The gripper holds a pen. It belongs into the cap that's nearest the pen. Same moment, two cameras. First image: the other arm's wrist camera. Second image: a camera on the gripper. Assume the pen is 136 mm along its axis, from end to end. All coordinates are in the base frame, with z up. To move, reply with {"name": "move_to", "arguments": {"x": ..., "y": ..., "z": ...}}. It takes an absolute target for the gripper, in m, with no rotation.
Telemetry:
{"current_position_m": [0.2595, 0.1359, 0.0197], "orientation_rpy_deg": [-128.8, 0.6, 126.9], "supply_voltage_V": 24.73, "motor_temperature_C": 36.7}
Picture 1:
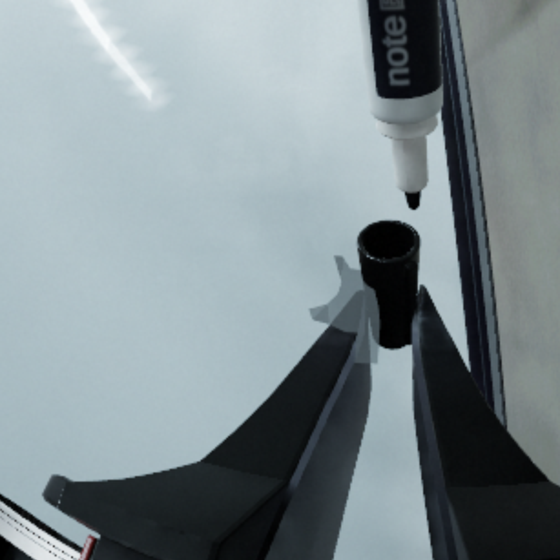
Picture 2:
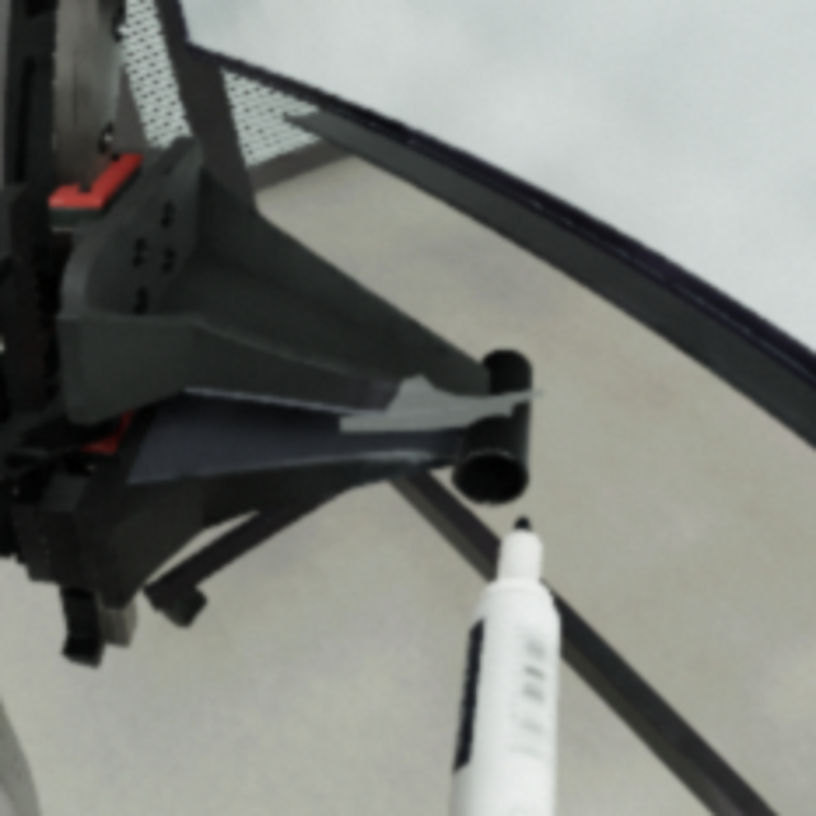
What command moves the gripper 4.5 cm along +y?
{"name": "move_to", "arguments": {"x": 0.2595, "y": 0.1809, "z": 0.0197}}
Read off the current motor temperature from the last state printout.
36.7 C
